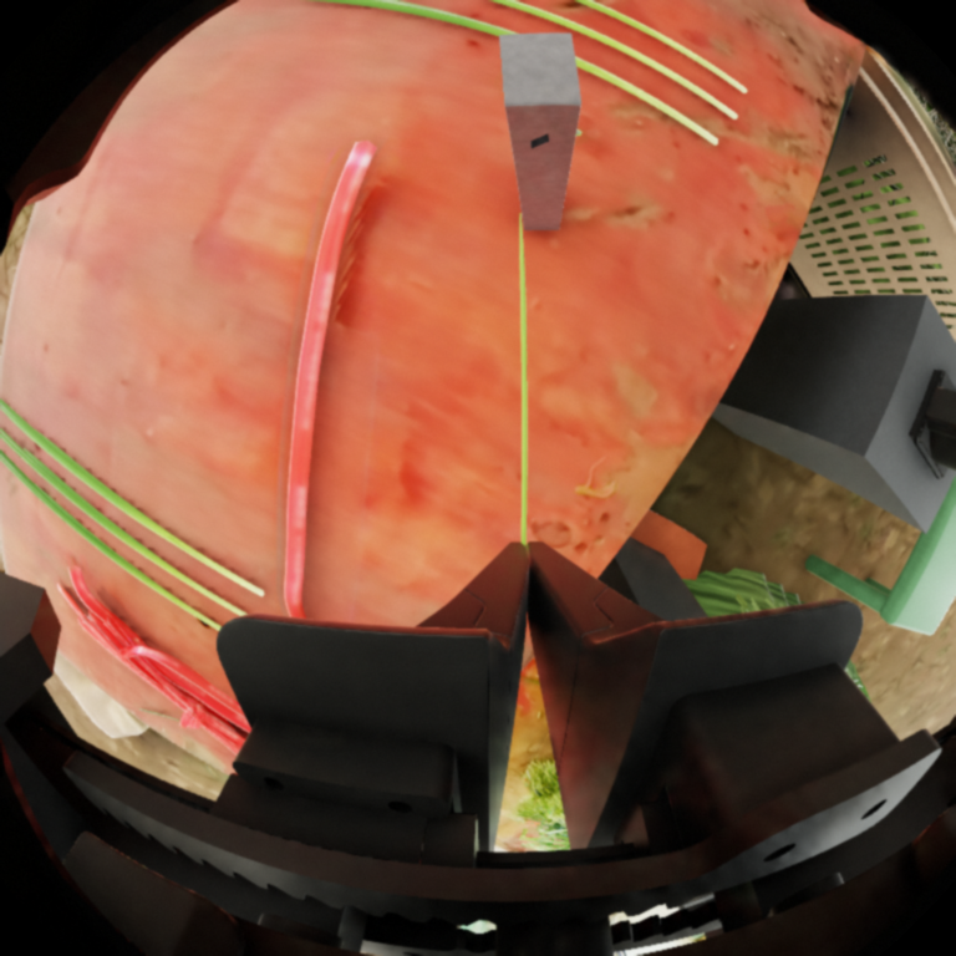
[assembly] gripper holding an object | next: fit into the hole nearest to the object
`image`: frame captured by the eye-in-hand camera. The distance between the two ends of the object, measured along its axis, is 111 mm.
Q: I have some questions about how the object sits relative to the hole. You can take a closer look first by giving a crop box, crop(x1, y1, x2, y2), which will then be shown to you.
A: crop(400, 50, 700, 350)
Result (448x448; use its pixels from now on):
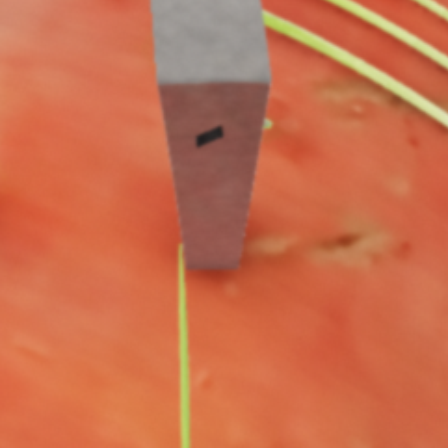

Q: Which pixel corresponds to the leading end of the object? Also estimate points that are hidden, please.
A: (180, 243)

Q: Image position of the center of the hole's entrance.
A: (209, 136)

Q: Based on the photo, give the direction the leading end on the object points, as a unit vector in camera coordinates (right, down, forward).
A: [-0.01, -0.98, -0.18]

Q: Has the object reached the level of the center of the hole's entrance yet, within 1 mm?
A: no

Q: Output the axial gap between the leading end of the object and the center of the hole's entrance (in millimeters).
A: 22.5 mm

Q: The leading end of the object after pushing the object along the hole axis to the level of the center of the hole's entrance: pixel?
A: (173, 127)

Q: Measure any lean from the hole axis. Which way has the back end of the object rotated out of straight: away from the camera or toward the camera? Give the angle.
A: Toward the camera, 8°

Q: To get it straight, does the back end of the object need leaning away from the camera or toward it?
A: Away from the camera

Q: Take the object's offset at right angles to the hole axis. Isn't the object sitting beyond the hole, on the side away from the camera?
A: No

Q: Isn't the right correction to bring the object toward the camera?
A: No

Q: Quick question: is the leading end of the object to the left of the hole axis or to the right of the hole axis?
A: left

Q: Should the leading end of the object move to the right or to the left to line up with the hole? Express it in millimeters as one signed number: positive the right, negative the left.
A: 6.0
